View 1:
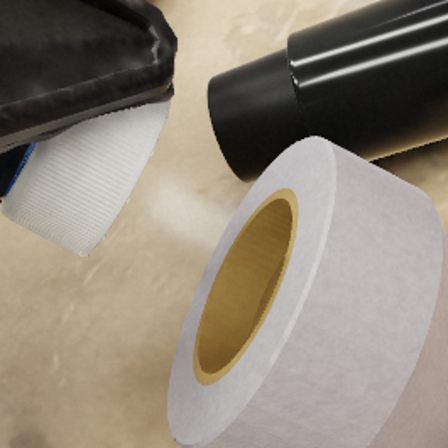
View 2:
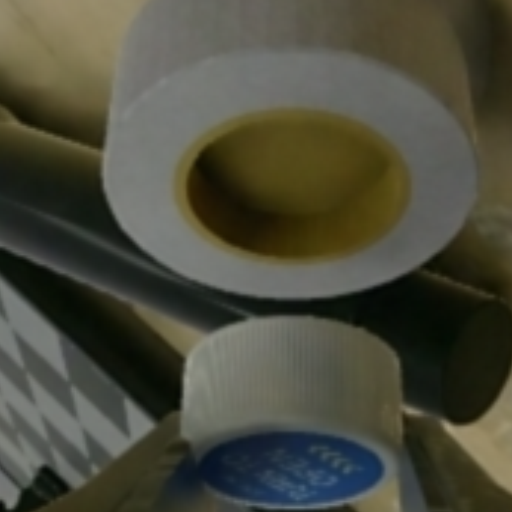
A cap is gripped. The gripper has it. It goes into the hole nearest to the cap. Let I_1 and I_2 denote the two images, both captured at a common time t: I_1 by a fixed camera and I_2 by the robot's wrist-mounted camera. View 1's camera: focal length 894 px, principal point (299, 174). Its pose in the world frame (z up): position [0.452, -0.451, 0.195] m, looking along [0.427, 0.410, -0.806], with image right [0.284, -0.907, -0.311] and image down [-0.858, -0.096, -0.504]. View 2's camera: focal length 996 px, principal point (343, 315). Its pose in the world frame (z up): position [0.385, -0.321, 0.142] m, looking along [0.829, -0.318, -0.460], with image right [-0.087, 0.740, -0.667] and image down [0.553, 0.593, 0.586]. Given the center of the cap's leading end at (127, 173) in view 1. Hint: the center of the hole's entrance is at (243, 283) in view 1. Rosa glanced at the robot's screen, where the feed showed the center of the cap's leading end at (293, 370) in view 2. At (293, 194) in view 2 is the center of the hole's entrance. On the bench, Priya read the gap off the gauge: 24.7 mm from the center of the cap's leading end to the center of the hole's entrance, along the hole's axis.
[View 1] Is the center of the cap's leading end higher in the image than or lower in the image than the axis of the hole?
Higher
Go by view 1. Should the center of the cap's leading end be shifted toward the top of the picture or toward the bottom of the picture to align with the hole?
Down
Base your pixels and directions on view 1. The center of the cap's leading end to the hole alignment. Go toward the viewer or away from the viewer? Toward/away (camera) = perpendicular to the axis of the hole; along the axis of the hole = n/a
Toward
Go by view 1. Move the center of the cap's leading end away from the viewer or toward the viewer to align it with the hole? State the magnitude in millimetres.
3.5 mm toward
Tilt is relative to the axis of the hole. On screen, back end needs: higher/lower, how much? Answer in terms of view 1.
Lower, 2°
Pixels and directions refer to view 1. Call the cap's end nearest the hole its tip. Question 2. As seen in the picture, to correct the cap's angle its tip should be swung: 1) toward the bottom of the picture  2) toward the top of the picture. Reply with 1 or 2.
2
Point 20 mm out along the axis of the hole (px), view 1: (134, 234)
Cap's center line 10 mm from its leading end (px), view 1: (71, 144)
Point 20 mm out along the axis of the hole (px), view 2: (293, 307)
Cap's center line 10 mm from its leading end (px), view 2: (292, 435)
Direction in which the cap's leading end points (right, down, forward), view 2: [-0.01, -0.85, 0.53]
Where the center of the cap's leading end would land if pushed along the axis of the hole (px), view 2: (293, 232)
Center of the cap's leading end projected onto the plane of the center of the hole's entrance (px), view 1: (258, 236)
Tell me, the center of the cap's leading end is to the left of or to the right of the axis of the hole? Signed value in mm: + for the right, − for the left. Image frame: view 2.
0.0
